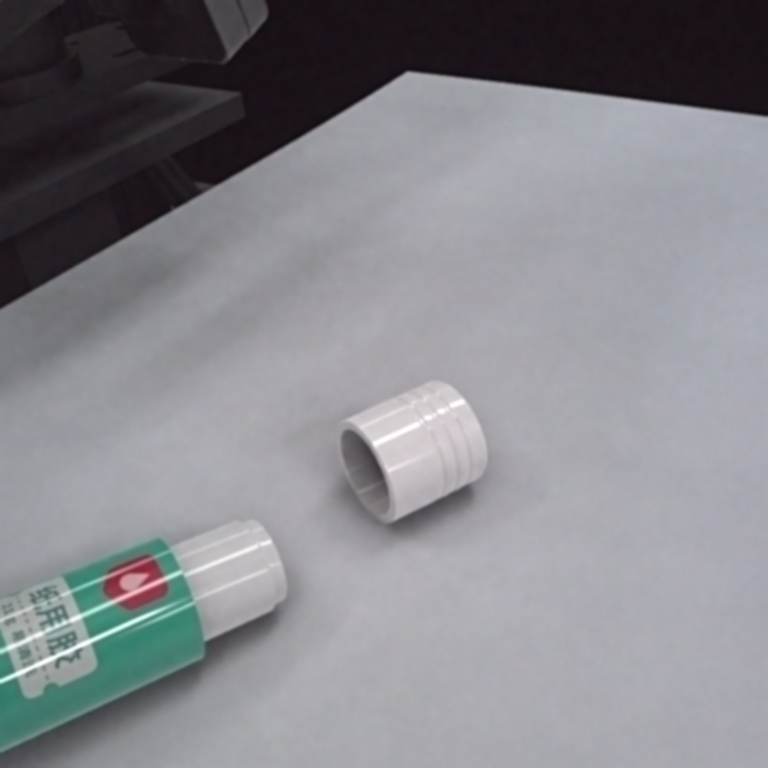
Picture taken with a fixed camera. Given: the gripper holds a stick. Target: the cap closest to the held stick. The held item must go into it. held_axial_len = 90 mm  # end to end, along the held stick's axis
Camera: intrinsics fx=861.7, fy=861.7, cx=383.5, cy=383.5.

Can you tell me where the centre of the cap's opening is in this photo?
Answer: (364, 472)

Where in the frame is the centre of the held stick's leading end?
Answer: (266, 559)

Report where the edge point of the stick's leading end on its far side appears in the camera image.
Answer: (255, 564)

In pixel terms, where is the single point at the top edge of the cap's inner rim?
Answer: (344, 430)

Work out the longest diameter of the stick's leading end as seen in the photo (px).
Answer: 86 px

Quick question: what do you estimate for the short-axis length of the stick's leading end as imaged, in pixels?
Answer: 26 px

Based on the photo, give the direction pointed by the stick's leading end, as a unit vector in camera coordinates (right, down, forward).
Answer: [0.83, -0.28, 0.47]

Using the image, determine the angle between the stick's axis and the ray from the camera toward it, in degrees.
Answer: 73°

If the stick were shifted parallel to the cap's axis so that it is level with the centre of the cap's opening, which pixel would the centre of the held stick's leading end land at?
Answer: (385, 501)

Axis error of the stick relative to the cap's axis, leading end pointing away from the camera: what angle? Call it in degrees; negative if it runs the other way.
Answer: 5

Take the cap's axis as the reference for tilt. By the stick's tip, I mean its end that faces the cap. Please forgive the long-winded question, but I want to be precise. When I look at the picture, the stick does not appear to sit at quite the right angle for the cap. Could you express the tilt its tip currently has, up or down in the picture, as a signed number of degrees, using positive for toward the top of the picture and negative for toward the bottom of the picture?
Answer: -3°

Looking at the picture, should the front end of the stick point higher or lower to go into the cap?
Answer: higher

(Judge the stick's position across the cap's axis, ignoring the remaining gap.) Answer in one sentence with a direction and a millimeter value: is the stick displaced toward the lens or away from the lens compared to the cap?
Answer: It is displaced 4 mm toward the lens.
